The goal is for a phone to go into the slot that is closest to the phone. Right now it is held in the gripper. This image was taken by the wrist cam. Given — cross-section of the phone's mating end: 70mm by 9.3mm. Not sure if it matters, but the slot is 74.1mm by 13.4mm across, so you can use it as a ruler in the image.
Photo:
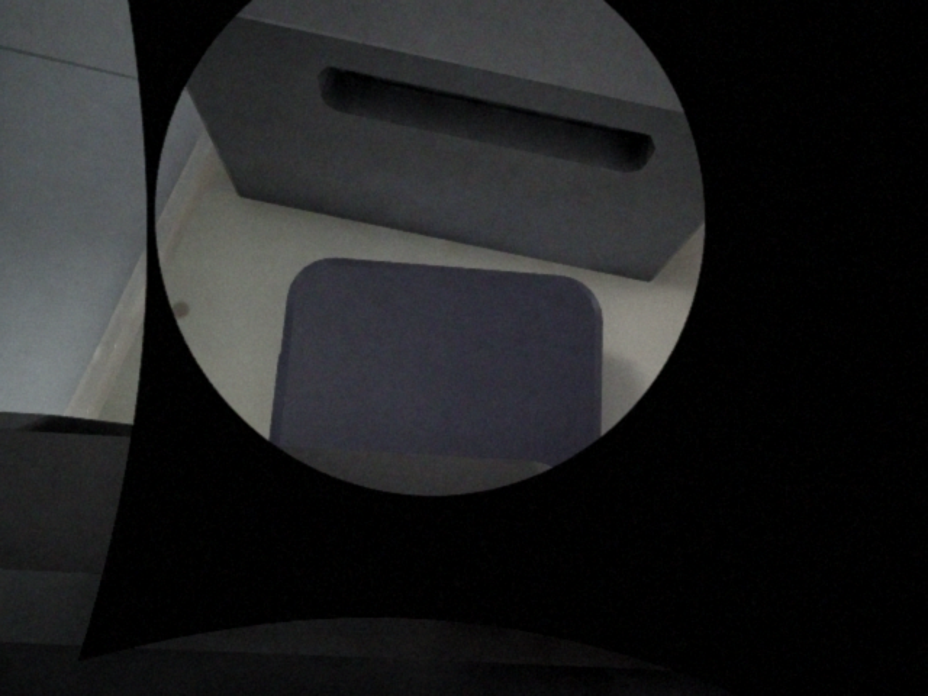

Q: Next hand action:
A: Swing the phone's rear end 8.3 deg to the left and 8.9 deg toward the viewer, pivoting on its leading end. Move the phone 15.8 mm toward the viewer. Then push it straight in.
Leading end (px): [448, 268]
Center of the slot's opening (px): [485, 122]
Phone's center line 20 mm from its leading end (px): [443, 355]
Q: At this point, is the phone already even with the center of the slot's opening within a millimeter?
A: No
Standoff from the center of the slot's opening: 28.7 mm
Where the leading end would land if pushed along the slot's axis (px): [471, 165]
